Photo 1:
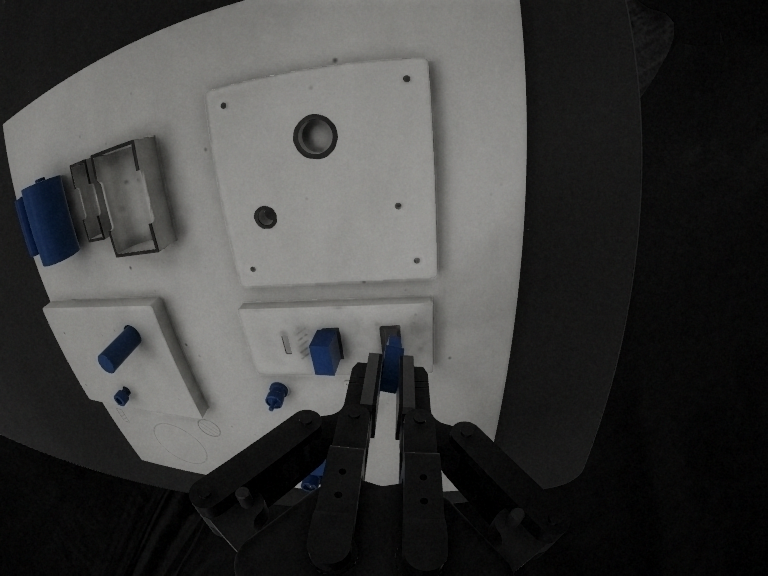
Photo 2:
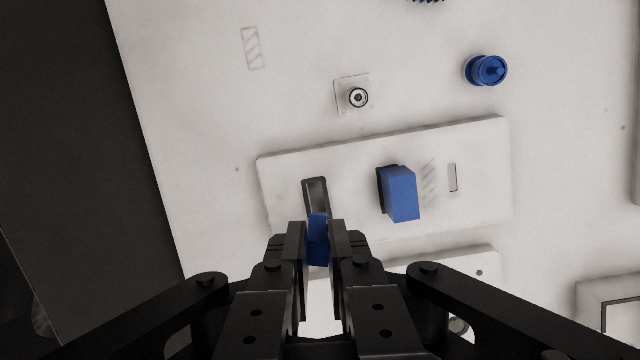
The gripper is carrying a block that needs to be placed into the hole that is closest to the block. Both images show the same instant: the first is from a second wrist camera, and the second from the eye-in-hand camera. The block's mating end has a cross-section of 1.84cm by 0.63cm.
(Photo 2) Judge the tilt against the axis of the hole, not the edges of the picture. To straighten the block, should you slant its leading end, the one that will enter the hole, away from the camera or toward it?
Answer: toward
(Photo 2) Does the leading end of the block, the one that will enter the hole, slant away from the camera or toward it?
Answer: away
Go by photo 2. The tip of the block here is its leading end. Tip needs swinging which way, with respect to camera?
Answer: Toward the camera.
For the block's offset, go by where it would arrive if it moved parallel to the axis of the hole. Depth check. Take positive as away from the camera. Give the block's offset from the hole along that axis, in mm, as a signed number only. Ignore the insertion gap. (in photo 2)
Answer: +8.5
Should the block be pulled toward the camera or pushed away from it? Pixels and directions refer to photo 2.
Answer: pulled
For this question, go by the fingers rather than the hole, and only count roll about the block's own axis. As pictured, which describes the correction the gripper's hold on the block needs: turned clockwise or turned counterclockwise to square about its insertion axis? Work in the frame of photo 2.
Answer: It needs to be turned counterclockwise.
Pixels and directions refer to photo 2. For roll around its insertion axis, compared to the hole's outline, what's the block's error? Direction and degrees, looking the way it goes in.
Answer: Clockwise 16°
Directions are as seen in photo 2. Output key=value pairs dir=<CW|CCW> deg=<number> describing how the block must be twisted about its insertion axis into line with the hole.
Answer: dir=CCW deg=16
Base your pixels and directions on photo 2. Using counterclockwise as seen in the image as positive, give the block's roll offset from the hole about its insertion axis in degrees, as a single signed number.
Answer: -16
